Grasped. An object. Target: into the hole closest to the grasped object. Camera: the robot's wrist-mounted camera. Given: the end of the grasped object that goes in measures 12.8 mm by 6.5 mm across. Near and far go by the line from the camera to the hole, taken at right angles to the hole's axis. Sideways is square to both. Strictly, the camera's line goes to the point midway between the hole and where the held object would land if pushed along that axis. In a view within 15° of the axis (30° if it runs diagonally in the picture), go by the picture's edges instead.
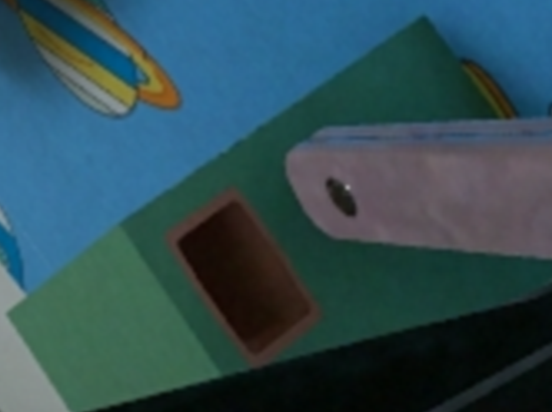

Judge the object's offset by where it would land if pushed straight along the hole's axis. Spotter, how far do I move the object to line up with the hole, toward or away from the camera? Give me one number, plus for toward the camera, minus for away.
+10.6 mm

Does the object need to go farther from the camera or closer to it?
Closer to the camera, by 10.6 mm.

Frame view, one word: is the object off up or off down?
up

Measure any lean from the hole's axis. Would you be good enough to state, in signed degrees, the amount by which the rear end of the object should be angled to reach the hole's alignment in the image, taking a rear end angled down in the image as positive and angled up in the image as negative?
-16°

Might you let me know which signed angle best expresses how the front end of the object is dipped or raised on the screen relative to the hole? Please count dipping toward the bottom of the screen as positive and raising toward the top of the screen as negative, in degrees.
-16°

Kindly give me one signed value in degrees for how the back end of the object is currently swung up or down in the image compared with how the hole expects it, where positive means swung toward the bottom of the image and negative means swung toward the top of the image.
+16°
